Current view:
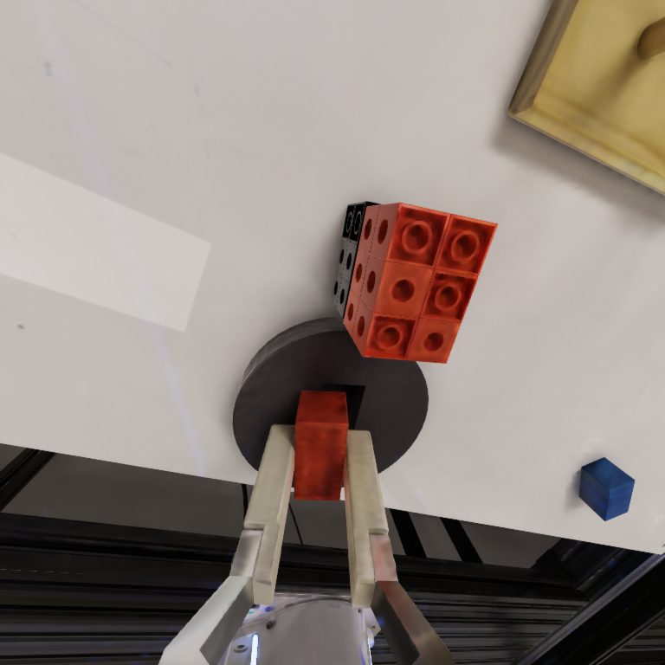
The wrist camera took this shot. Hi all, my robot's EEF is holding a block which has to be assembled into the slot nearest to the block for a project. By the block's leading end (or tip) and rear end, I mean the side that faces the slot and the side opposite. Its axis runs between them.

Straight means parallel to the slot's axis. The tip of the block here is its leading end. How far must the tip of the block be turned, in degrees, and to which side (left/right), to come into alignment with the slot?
9 degrees, left
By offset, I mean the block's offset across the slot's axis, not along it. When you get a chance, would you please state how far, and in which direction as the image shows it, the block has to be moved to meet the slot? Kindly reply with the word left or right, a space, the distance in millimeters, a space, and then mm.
right 11 mm
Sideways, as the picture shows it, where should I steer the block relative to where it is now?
Further right
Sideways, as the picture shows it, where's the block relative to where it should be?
Too far left
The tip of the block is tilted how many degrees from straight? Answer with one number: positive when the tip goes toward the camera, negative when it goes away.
-2°
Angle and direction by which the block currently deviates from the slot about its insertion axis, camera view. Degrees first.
6° counterclockwise
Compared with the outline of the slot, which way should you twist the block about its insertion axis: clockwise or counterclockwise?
Twist it clockwise.
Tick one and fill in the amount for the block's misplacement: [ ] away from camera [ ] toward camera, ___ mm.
Toward camera, 3 mm
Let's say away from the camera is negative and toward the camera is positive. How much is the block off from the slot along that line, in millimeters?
+3 mm
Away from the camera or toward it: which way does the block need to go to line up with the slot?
away
